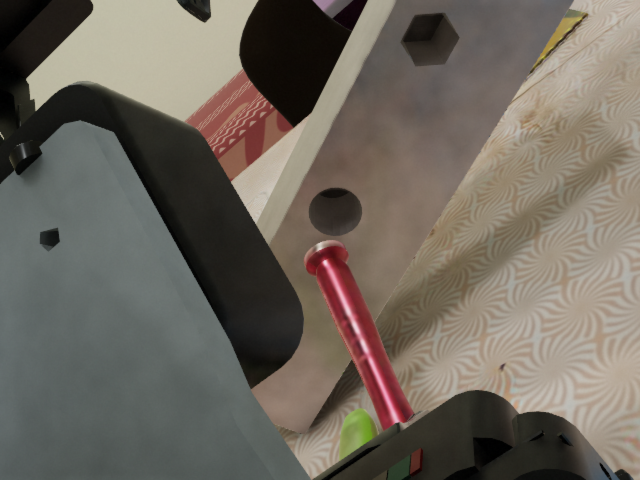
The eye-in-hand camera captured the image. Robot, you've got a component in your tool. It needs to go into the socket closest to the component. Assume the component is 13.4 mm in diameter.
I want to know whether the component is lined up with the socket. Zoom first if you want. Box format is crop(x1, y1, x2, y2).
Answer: crop(240, 150, 500, 410)
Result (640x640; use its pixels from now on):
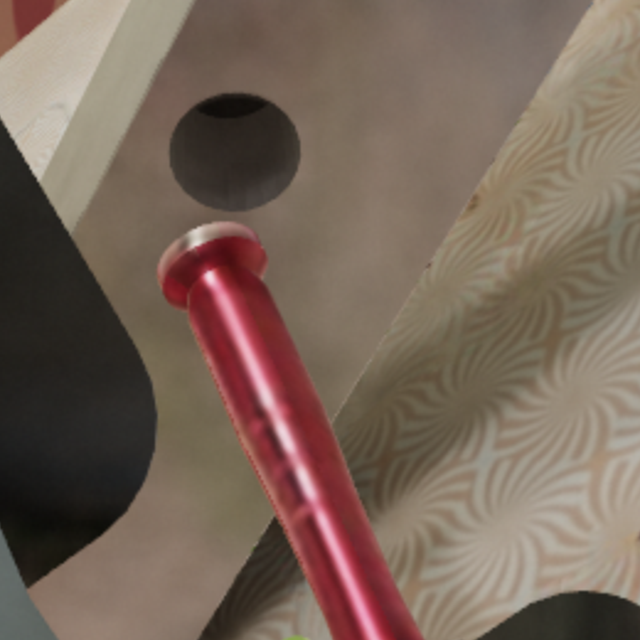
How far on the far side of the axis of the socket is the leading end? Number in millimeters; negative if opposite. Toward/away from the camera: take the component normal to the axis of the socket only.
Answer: -0.8
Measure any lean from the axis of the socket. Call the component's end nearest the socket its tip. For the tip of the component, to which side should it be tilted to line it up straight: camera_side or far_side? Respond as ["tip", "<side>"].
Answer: ["tip", "far_side"]
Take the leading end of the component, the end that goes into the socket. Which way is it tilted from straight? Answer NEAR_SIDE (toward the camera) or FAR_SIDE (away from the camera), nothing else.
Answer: NEAR_SIDE
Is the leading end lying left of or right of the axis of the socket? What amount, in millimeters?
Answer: 4.4 mm left
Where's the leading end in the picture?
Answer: (206, 255)
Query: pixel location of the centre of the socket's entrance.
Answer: (234, 153)
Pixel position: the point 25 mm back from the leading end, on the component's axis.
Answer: (274, 410)
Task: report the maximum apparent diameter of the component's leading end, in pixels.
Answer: 109
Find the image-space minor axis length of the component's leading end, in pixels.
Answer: 69
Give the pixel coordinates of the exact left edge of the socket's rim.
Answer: (168, 156)
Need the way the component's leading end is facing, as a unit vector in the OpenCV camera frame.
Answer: [-0.31, -0.70, 0.65]
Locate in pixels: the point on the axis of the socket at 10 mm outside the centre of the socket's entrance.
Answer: (237, 186)
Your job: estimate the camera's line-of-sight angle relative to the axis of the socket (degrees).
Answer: 26
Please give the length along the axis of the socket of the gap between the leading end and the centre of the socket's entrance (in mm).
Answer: 29.9
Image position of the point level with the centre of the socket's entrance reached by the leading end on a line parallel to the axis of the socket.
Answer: (202, 149)
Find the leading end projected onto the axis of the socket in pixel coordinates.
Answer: (242, 258)
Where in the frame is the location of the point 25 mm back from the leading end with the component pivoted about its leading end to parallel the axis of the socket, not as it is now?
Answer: (210, 363)
